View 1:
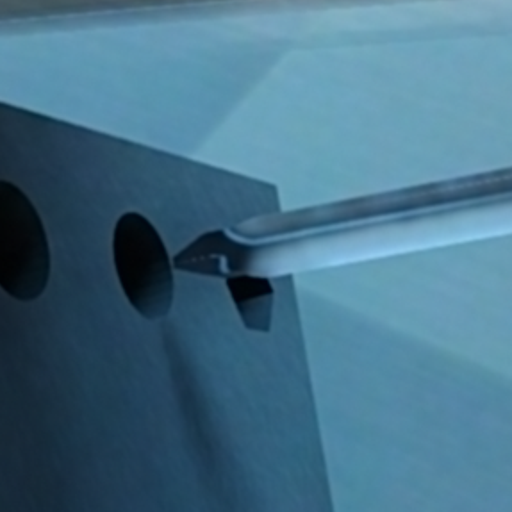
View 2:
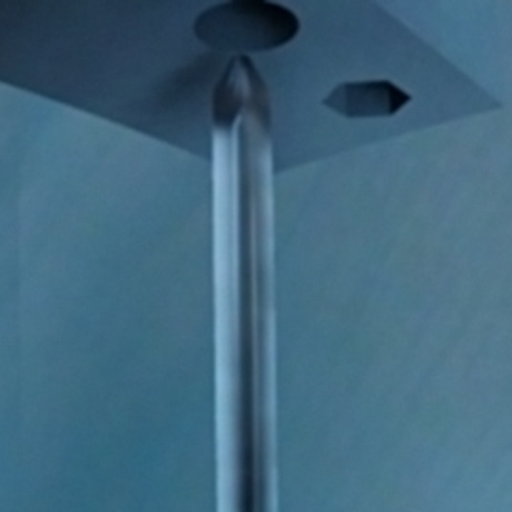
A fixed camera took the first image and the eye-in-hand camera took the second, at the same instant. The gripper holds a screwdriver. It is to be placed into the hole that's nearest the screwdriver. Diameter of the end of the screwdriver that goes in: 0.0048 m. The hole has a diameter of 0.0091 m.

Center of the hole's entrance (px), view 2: [246, 27]
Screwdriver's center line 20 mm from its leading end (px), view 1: [407, 219]
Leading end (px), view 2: [240, 55]
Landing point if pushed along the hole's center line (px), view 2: [239, 28]
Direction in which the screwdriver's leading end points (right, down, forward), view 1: [-0.90, 0.13, 0.42]
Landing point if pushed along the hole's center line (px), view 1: [143, 272]
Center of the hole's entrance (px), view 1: [144, 266]
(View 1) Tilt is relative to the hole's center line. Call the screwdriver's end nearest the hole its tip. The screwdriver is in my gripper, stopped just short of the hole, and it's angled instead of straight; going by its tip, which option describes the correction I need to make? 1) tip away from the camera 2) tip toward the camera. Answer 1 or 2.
1
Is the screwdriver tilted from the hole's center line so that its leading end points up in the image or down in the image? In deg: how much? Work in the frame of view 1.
Up, 5 degrees
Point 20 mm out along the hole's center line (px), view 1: [363, 202]
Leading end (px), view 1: [174, 263]
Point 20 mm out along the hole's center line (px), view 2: [253, 227]
